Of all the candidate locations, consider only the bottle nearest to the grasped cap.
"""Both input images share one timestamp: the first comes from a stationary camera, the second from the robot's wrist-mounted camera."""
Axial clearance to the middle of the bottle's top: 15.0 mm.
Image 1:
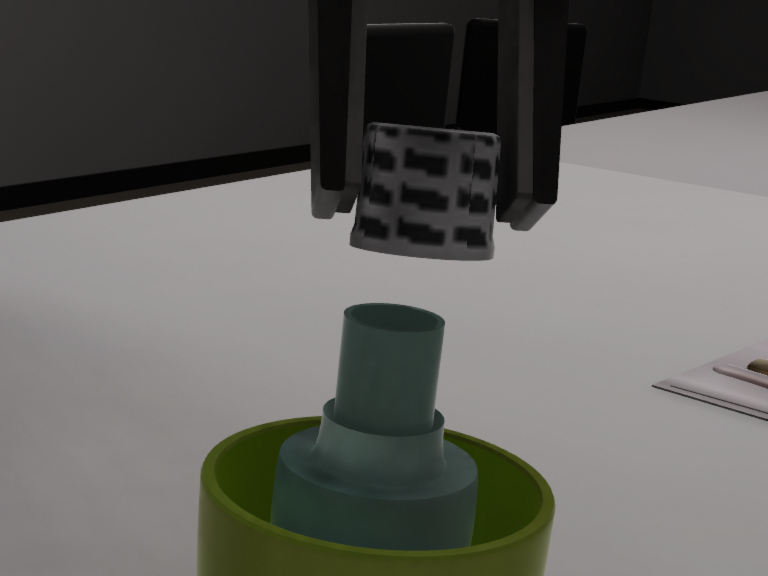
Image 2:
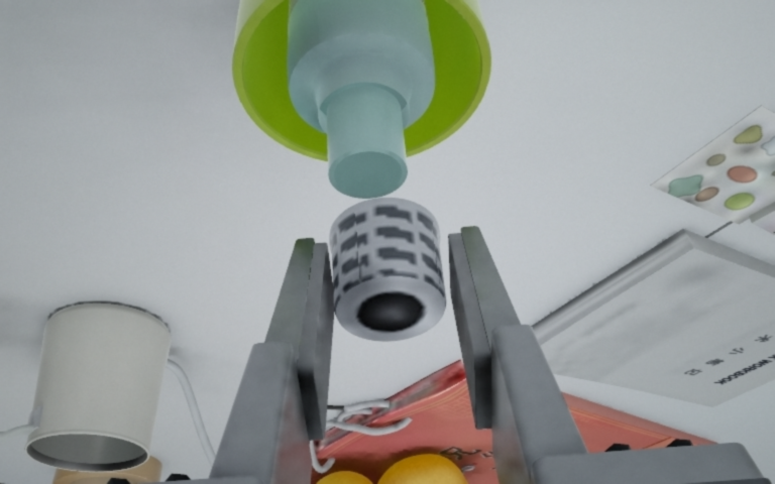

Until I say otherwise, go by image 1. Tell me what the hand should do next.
Swing the grasped cap's rear end 7° toward the viewer, pivoting on its leading end. Move the grasped cap 3.8 mm to the left and 5.8 mm away from the viewer. Then push it straight on.
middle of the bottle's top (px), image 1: [394, 316]
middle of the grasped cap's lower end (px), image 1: [421, 250]
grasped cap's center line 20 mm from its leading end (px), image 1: [431, 144]
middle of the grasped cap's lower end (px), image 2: [384, 236]
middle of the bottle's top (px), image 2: [368, 174]
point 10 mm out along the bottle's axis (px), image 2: [369, 206]
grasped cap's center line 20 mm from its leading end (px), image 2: [389, 301]
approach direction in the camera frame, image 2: [-0.06, -0.82, 0.57]
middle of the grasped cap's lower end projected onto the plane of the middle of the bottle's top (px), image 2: [381, 189]
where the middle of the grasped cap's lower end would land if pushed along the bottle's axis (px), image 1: [413, 326]
